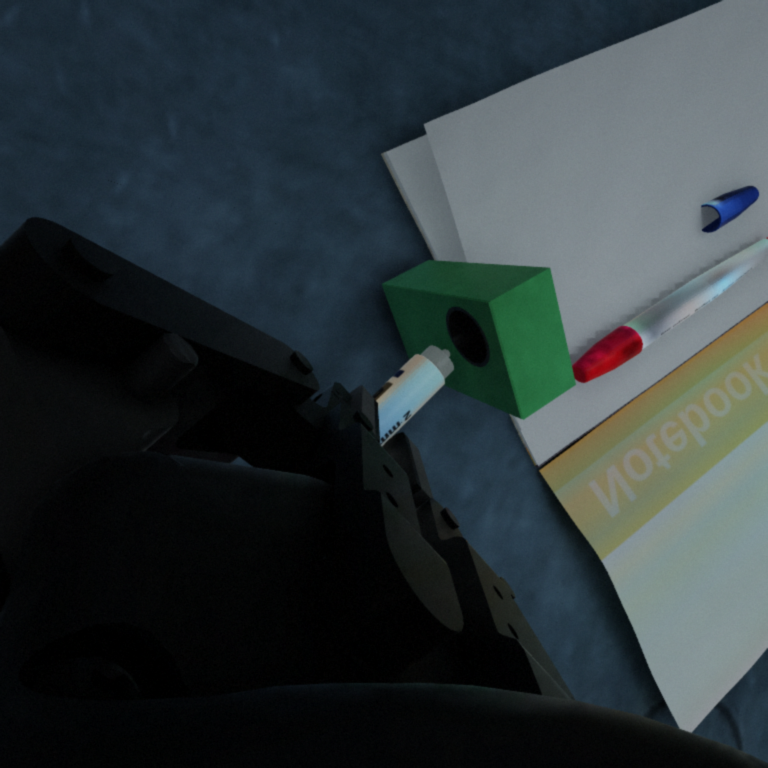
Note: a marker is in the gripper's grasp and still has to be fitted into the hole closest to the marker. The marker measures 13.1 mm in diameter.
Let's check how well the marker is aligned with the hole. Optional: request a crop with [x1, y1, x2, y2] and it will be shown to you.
[310, 250, 490, 430]
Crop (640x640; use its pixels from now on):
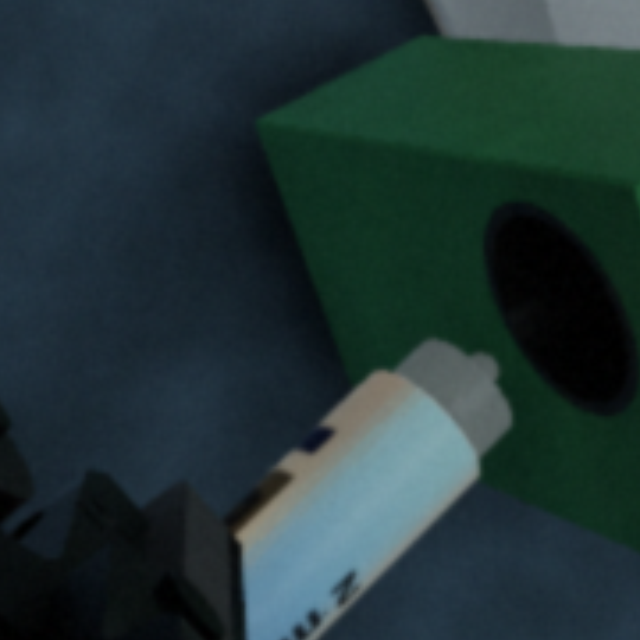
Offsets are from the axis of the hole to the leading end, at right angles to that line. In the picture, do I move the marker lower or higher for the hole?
Move it higher in the picture.
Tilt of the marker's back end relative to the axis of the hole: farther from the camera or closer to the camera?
Farther
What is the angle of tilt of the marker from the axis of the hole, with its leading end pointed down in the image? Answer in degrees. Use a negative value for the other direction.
-13
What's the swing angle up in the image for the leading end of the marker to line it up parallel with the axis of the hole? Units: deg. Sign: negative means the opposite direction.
-13
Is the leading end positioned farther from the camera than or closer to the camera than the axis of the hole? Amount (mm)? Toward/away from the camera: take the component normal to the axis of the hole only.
8 mm farther
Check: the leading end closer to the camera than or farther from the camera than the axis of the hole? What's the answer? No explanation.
Farther
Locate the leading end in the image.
(492, 359)
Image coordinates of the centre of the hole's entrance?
(558, 310)
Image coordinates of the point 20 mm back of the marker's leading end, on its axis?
(339, 509)
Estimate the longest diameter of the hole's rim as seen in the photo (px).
208
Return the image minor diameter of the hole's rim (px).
99
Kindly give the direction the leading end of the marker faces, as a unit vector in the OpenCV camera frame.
[0.70, -0.67, 0.25]
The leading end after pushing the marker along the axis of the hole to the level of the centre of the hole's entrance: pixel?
(528, 338)
